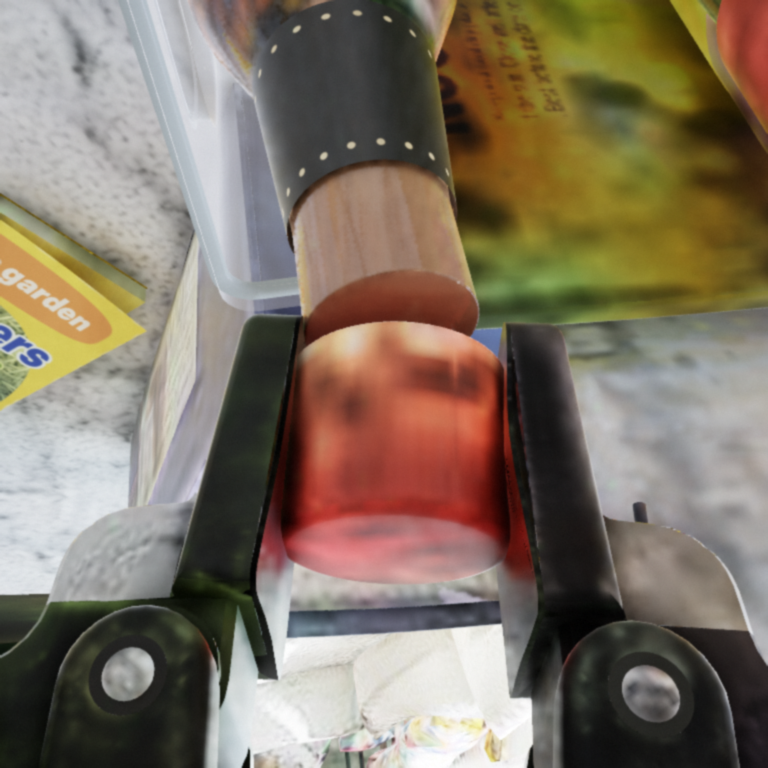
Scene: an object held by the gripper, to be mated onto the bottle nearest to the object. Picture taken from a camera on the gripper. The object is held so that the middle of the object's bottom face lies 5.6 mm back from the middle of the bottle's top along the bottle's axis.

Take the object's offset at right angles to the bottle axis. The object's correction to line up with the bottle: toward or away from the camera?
Toward
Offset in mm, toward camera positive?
-3.2 mm
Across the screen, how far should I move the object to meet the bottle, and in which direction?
0.7 mm to the right
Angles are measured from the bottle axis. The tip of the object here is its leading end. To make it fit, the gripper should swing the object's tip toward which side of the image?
Left
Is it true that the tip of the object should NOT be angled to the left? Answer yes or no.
no
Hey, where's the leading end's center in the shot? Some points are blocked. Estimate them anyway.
(397, 383)
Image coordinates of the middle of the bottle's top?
(392, 329)
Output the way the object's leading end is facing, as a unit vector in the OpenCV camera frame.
[0.03, -0.86, 0.51]
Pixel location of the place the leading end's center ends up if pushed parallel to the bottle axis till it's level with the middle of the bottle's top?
(390, 345)
